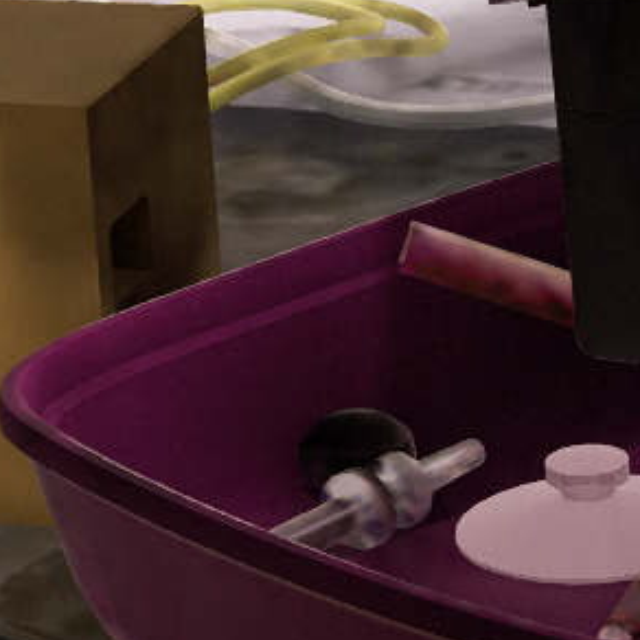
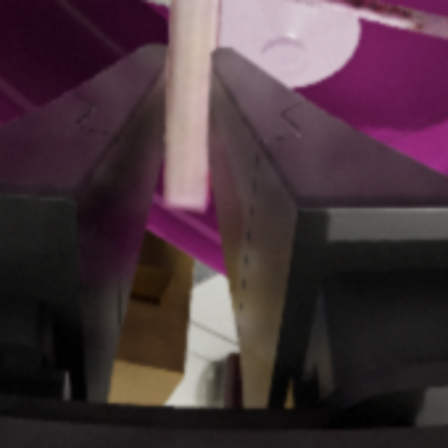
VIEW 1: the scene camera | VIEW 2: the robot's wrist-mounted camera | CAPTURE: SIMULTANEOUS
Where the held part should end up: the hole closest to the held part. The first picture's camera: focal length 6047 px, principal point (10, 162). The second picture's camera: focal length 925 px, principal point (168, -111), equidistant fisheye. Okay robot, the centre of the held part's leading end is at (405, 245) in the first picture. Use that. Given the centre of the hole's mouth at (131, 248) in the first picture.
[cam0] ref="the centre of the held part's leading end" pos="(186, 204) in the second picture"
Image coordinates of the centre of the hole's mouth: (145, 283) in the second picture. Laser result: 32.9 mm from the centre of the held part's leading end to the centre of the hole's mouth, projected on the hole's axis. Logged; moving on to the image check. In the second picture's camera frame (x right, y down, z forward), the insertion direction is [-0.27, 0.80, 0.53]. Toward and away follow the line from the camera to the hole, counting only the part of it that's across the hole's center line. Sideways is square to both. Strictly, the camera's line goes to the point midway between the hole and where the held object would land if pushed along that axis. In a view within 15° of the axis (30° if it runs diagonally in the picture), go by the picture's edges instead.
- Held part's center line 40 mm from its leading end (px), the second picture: (195, 3)
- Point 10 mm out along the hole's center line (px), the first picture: (213, 253)
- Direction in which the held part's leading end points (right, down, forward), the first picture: [-0.95, -0.31, 0.00]
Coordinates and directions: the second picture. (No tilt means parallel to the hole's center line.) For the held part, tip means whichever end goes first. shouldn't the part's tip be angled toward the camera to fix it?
no
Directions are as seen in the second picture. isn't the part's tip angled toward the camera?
yes
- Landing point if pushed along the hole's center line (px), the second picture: (141, 291)
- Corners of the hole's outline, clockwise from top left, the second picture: (119, 259), (175, 272), (171, 308), (113, 295)
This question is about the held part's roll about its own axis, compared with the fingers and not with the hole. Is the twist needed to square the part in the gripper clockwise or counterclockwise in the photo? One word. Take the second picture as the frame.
counterclockwise
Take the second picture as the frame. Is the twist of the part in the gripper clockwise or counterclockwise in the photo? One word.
clockwise
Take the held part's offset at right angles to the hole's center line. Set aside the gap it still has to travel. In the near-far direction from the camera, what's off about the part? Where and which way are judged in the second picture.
It's too near the camera.
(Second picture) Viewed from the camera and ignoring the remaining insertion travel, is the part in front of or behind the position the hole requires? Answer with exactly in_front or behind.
in_front
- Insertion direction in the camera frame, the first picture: [-0.93, -0.05, 0.37]
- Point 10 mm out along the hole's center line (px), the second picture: (157, 260)
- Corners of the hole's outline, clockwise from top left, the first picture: (108, 226), (147, 191), (153, 270), (114, 307)
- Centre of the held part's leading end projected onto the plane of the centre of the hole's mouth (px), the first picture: (131, 230)
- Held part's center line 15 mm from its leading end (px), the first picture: (533, 286)
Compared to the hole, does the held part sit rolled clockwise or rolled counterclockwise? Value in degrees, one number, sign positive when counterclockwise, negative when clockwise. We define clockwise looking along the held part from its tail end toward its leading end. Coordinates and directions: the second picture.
-14
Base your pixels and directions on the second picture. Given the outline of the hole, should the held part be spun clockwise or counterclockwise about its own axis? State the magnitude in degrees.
Counterclockwise, 14°
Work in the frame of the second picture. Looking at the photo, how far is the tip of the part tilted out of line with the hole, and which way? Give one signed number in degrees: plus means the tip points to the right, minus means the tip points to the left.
20°
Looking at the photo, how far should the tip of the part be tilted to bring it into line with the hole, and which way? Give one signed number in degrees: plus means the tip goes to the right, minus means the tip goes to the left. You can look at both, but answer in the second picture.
-20°
